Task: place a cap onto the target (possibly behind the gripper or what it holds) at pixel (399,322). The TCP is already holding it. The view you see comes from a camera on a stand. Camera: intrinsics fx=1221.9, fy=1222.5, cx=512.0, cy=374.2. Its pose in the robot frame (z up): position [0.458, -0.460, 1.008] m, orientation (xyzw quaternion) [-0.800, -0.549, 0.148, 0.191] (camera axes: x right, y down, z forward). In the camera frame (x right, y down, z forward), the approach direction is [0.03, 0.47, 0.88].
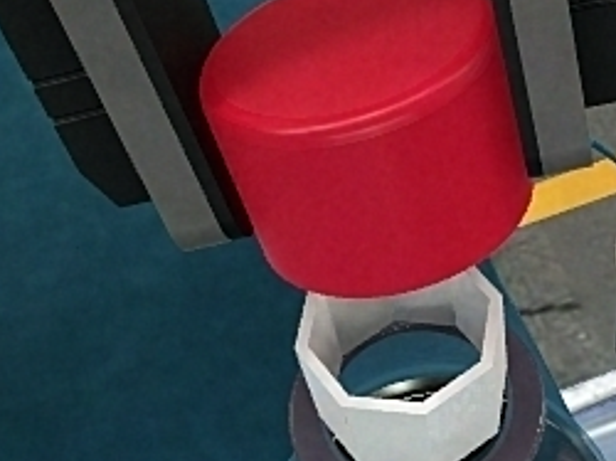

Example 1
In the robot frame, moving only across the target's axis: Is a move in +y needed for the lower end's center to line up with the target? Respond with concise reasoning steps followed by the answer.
Move right ≈ -2.2 mm, along [0.15, 0.99, 0.00]
Move away from the camera ≈ -5.4 mm, along [-0.99, 0.15, 0.00]
y: -2.2 × 0.99 + -5.4 × 0.15 = -3.0 mm
Final answer: no
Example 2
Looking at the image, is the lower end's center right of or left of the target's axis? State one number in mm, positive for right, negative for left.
2.2
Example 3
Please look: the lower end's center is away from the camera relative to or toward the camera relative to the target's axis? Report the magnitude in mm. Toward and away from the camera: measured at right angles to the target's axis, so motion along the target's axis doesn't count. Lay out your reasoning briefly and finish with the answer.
Lower end at (396, 202), target at (399, 322)
Gap along the axis ≈ 15.7 mm
Pushed straight on, it lands at (410, 280)
Its miss has a component of 38.6 px away from the camera
Scale that way ≈ 7.2 px/mm
Offset = 38.6 / 7.2 = 5.4 mm
Final answer: 5.4 mm away
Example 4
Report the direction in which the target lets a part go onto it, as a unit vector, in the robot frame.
[0.00, 0.00, -1.00]
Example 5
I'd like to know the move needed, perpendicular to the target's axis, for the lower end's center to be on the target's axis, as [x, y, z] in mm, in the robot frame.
[5.0, -3.0, 0.0]
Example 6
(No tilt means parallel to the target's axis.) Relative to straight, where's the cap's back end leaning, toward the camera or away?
It's leaning away from the camera.
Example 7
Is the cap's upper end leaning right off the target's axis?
no
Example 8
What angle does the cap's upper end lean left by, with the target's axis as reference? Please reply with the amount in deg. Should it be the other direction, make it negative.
6
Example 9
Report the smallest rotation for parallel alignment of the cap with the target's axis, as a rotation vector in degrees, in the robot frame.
[-3, 18, 0]
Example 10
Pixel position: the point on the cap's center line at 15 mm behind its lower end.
(358, 84)
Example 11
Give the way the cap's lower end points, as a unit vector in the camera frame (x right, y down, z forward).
[0.18, 0.69, 0.70]
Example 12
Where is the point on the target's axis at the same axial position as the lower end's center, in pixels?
(383, 247)
